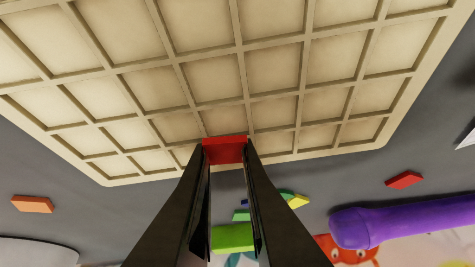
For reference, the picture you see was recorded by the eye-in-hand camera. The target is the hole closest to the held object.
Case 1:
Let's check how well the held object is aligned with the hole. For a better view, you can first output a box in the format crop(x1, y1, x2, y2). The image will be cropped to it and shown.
crop(180, 90, 280, 190)
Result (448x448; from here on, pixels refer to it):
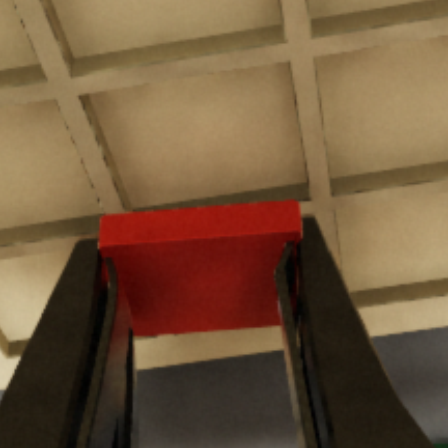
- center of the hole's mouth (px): [203, 151]
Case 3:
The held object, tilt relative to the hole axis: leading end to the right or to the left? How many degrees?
right, 1.1°
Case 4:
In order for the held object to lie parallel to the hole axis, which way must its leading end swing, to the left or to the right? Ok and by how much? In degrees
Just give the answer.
left, 1.1°
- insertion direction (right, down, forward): [-0.07, -0.75, 0.66]
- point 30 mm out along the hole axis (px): [212, 341]
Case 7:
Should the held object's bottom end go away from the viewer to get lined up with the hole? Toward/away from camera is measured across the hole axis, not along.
no
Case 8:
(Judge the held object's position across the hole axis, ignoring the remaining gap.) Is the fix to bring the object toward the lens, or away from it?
Toward the lens, 10.2 mm.
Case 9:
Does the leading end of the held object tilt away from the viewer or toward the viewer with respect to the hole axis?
toward
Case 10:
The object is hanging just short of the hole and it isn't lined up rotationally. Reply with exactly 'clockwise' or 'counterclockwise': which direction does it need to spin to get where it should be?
counterclockwise
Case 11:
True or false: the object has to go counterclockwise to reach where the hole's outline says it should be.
True.
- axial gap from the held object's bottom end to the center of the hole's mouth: 10.2 mm
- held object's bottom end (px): [209, 257]
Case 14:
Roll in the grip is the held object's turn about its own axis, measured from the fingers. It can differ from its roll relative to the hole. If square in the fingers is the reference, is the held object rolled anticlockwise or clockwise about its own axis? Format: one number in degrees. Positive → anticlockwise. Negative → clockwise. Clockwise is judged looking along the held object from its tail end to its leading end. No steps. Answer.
1.2
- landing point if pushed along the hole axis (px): [206, 200]
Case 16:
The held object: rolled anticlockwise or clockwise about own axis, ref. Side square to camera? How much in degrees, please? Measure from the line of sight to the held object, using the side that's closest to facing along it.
anticlockwise, 5.2°
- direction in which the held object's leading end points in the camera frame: [-0.05, -0.82, 0.58]
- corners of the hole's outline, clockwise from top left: [79, 95], [289, 61], [310, 199], [131, 226]
